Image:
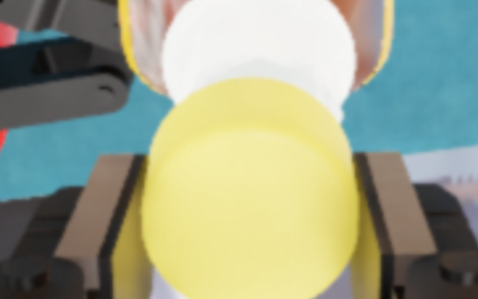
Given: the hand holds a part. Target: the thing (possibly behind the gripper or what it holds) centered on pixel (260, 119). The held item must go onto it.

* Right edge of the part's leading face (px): (352, 169)
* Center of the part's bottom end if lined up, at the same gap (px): (261, 149)
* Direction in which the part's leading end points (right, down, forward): [-0.05, -0.37, 0.93]
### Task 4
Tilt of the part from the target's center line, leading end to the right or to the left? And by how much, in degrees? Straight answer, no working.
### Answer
0°
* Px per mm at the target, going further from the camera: 5.3
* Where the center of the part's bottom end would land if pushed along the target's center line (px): (250, 141)
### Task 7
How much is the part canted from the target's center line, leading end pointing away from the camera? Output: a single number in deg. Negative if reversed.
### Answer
10
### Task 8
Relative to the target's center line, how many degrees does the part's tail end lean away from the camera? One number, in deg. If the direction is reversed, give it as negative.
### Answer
-10
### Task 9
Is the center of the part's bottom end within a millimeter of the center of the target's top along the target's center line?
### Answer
No
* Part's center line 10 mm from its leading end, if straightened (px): (250, 211)
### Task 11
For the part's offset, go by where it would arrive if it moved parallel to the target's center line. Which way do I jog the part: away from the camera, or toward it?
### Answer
toward
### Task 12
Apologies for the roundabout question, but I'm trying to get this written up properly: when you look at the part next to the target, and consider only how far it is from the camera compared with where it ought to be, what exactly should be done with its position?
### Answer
Move it closer to the camera
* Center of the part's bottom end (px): (250, 171)
